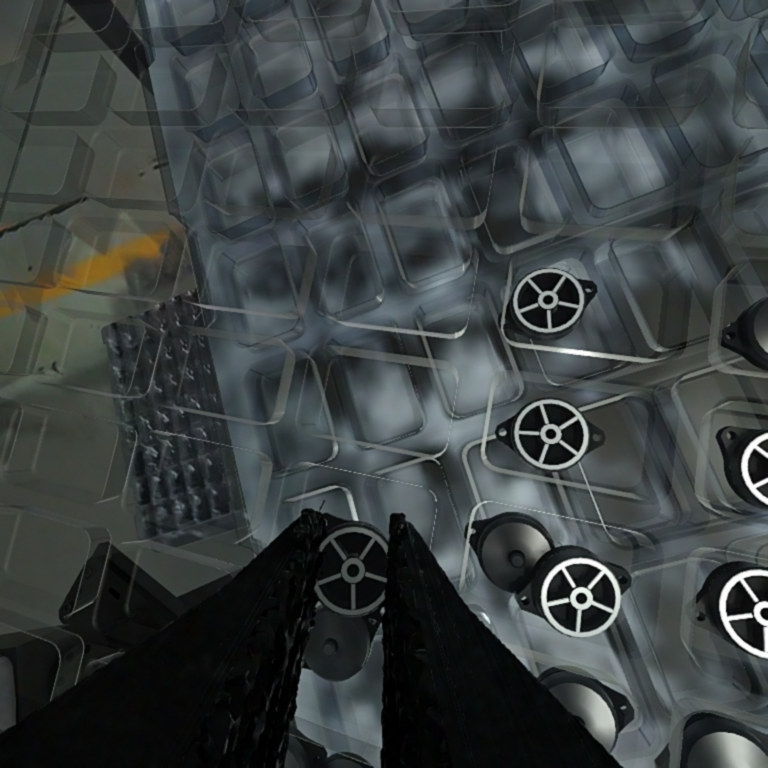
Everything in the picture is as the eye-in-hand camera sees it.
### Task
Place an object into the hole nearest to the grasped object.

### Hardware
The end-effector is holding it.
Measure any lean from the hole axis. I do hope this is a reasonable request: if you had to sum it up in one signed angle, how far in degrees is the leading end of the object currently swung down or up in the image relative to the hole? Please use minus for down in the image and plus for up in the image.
-3°

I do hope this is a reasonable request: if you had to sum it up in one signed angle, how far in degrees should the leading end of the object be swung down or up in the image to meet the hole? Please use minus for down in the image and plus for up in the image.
+3°

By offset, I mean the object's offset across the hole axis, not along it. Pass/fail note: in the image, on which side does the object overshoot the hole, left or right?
Right

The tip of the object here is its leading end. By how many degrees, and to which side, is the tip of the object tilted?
16° to the left

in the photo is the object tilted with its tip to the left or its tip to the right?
left

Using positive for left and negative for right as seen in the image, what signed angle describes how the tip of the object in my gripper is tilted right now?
16°

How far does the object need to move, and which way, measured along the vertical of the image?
6.7 mm toward the top
